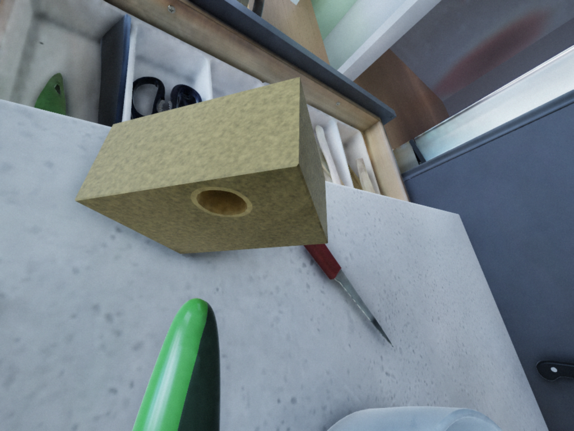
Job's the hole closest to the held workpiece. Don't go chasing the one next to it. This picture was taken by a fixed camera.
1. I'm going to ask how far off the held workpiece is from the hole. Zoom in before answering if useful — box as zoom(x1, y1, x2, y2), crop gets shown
zoom(30, 121, 340, 431)
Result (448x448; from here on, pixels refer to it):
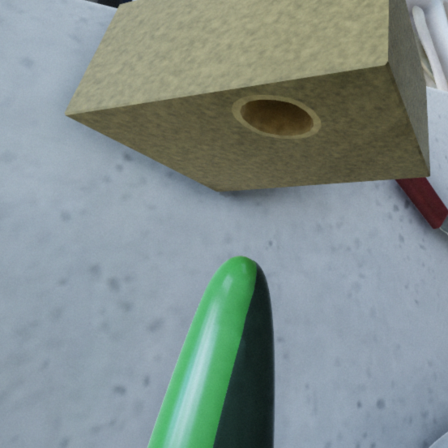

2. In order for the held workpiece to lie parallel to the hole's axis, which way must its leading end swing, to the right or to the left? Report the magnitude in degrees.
right, 2 degrees

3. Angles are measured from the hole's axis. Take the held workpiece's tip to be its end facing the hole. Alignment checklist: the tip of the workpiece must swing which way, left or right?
right
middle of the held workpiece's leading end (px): (242, 255)
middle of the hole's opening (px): (277, 119)
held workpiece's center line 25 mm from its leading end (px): (215, 426)
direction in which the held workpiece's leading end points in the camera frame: [0.01, -0.90, 0.44]

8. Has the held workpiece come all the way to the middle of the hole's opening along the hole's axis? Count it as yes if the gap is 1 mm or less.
no
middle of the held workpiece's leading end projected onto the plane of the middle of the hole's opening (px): (269, 118)
